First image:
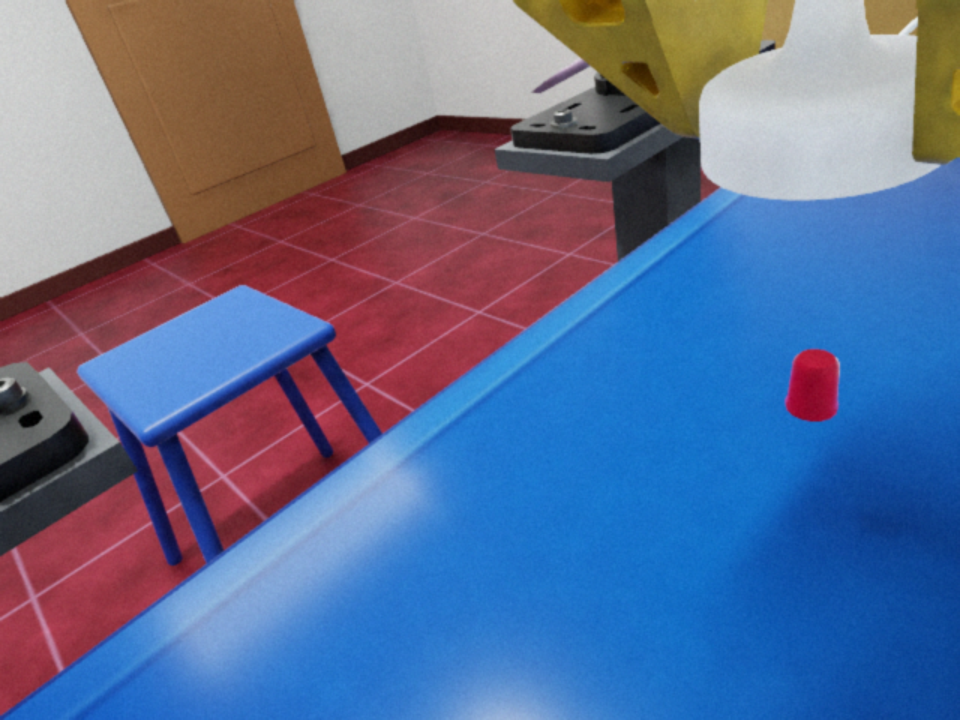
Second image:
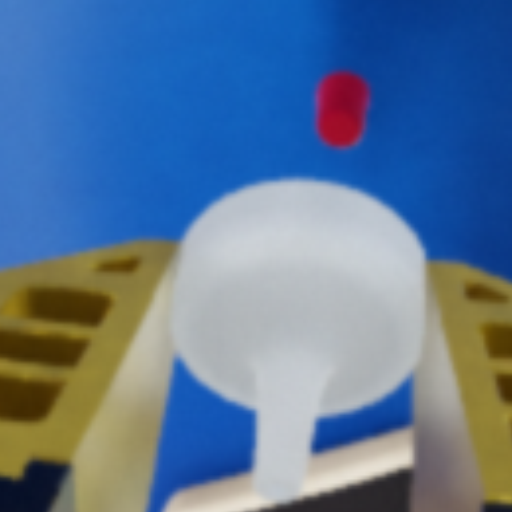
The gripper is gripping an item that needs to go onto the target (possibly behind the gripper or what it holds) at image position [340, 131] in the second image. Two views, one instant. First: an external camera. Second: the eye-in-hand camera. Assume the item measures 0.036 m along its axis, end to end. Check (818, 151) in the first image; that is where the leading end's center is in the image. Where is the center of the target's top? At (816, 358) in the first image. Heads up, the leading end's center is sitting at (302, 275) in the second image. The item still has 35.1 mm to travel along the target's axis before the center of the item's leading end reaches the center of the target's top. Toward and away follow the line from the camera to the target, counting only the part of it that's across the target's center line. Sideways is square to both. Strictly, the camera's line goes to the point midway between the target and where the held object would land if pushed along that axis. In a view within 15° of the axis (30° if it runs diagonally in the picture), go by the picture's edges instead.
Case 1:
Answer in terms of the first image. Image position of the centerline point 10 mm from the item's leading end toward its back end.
(823, 79)
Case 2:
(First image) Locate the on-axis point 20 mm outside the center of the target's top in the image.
(828, 251)
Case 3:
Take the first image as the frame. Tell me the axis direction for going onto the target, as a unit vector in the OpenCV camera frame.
[0.19, 0.82, 0.54]
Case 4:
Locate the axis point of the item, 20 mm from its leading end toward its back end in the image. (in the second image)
(289, 387)
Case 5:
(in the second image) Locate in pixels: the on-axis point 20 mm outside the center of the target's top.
(333, 210)
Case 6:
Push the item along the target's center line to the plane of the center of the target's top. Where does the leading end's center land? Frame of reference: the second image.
(319, 127)
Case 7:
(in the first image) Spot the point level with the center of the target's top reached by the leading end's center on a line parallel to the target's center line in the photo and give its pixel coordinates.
(799, 351)
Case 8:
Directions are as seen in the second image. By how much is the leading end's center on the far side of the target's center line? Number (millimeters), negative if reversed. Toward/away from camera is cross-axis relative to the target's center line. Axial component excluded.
-0.3
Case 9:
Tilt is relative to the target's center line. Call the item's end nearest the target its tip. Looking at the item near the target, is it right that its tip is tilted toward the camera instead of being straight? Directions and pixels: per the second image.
Yes
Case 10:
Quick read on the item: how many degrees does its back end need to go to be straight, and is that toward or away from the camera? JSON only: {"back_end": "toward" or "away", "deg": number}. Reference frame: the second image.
{"back_end": "toward", "deg": 3.7}
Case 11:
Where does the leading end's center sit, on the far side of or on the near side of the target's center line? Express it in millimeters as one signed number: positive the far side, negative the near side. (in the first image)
1.6
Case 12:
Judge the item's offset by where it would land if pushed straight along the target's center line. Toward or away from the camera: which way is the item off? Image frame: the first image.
Away from the camera
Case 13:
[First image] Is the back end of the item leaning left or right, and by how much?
Left, 1.6°
